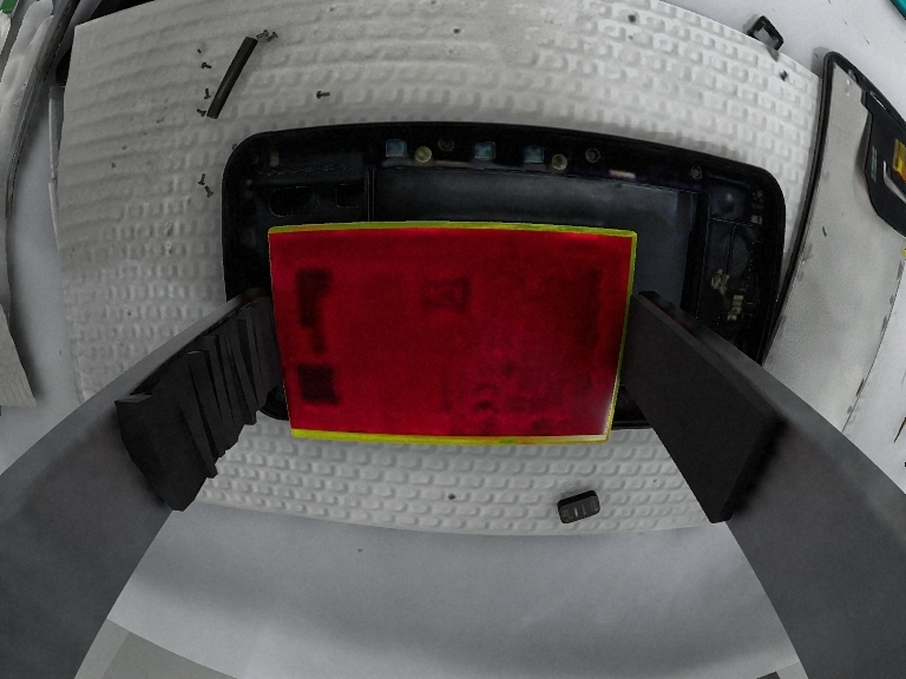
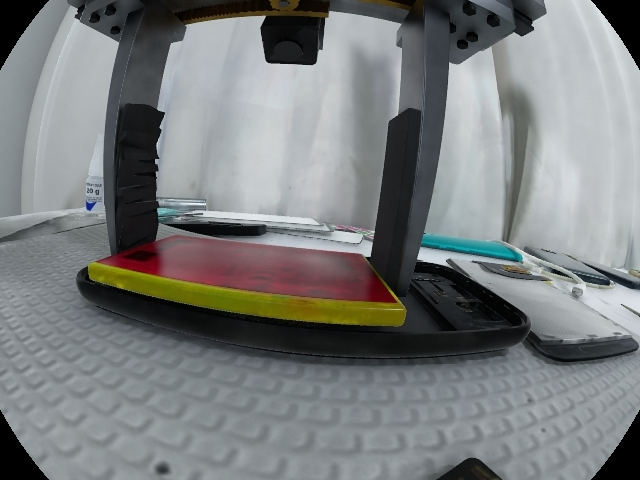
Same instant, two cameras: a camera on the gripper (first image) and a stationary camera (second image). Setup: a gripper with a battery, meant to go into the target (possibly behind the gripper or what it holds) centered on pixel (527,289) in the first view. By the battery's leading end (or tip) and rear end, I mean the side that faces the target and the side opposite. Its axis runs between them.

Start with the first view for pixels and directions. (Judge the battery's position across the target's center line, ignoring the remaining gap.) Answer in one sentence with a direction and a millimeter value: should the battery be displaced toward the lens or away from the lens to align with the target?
It should be displaced 5.4 mm toward the lens.
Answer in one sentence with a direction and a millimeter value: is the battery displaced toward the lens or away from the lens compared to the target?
It is displaced 5.4 mm away from the lens.
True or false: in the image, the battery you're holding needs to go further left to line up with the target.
False
